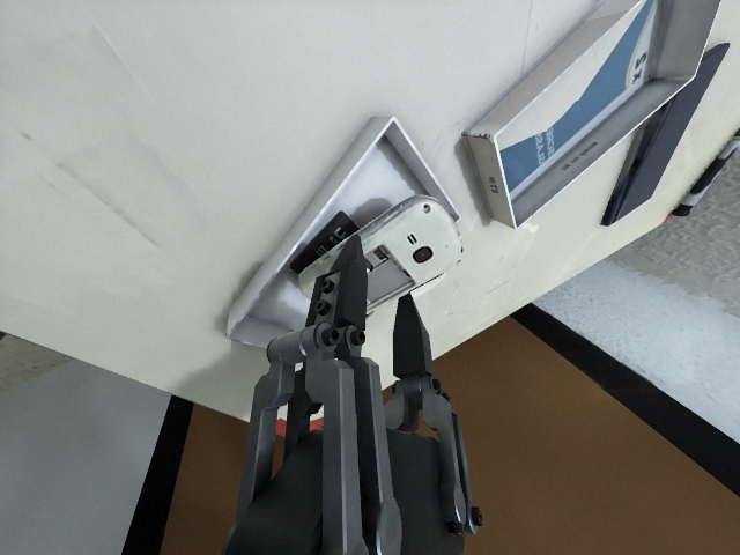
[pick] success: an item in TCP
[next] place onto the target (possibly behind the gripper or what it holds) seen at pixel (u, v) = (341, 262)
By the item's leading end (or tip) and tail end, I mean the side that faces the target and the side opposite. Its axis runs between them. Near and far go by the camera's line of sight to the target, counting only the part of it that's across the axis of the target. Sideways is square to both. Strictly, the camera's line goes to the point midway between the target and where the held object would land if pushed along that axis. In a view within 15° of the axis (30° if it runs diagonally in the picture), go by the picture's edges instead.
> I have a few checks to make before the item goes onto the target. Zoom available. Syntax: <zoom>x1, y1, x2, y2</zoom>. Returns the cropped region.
<zoom>260, 110, 500, 350</zoom>
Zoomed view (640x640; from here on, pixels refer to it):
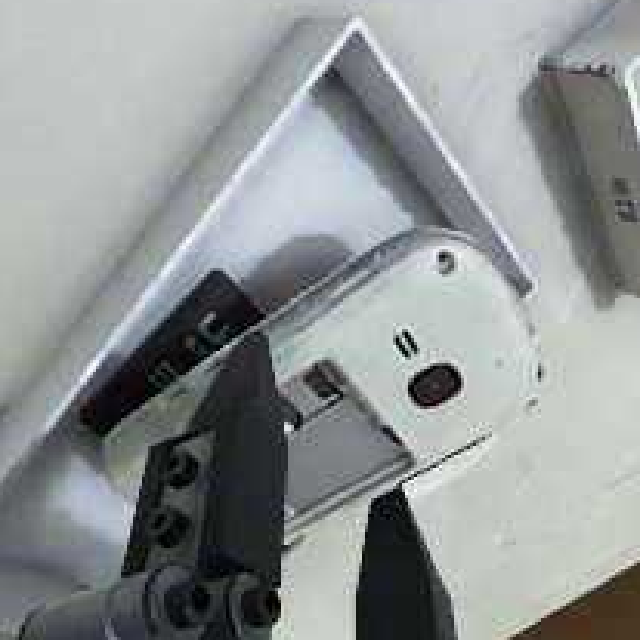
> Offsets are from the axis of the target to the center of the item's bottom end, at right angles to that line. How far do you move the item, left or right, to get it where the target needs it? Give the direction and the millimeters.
22 mm left
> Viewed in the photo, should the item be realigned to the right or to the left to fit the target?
Left
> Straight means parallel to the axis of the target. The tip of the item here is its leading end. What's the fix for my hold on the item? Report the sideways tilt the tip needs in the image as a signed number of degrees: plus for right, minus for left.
-15.7°
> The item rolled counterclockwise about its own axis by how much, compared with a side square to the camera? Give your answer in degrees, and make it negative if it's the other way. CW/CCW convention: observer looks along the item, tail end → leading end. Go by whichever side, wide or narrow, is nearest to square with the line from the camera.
22.4
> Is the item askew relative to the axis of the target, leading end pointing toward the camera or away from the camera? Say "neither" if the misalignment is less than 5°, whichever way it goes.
neither
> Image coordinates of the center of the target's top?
(217, 407)
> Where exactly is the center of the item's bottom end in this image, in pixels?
(316, 403)
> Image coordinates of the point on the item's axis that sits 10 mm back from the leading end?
(323, 429)
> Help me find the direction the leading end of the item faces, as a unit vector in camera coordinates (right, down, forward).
[-0.14, -0.69, 0.71]
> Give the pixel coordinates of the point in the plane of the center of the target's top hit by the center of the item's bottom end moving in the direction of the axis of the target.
(289, 371)
